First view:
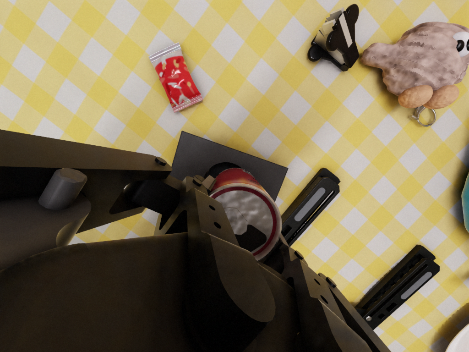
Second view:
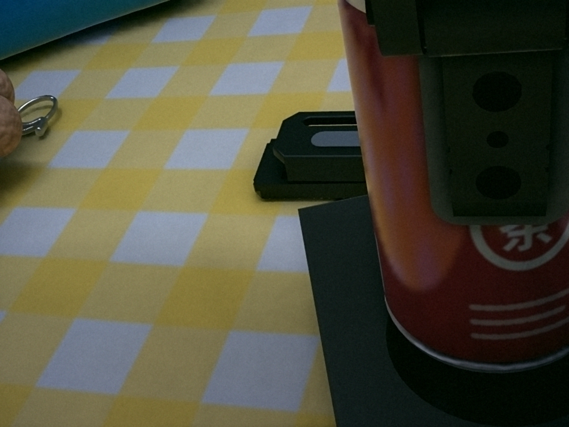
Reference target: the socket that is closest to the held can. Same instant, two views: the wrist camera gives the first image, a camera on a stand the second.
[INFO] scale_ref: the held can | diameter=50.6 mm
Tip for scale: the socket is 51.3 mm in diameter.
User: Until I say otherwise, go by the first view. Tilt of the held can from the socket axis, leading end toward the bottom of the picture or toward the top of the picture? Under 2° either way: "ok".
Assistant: ok

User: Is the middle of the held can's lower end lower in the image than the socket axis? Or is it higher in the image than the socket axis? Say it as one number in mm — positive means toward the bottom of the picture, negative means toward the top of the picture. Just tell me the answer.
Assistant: 5

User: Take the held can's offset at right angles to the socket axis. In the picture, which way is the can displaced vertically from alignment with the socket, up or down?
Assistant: Down

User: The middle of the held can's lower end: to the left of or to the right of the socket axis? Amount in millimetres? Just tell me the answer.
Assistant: 10 mm right

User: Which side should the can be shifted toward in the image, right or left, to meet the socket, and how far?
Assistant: Left, 10 mm
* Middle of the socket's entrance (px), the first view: (225, 185)
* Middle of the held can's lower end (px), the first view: (235, 190)
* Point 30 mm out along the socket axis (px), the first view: (224, 193)
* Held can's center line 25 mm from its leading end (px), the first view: (235, 197)
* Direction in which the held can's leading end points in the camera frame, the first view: [-0.02, -0.15, 0.99]
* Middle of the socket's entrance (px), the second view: (499, 329)
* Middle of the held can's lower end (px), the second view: (491, 289)
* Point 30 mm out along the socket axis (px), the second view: (498, 231)
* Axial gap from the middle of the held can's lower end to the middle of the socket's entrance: 1 mm
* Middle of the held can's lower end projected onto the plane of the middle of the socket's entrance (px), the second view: (492, 293)
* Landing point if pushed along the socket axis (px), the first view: (235, 190)
